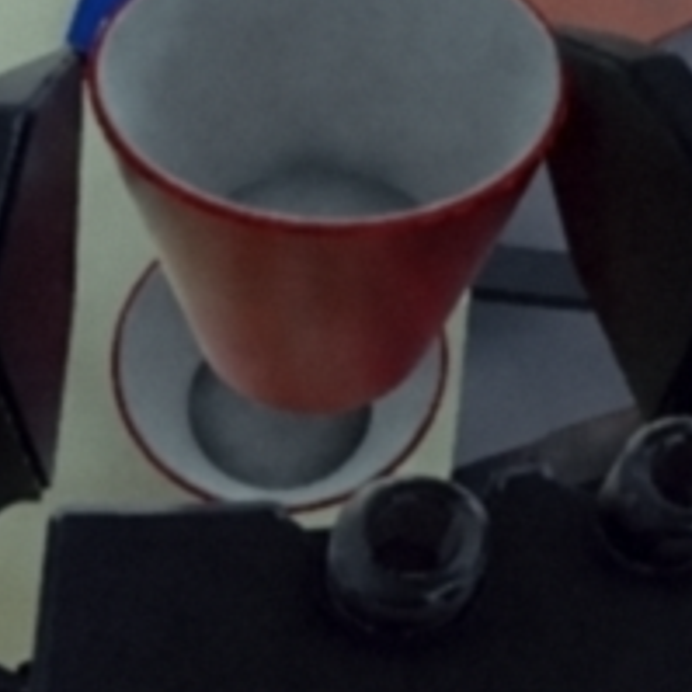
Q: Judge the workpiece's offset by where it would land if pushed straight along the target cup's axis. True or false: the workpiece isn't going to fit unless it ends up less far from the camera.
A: True

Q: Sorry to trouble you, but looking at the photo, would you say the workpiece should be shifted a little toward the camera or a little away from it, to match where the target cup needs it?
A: toward

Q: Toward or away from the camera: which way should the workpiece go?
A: Toward the camera

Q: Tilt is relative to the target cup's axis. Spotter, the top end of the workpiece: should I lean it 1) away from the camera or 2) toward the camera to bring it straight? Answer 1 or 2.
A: 2

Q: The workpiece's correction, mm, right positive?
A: -5.2 mm
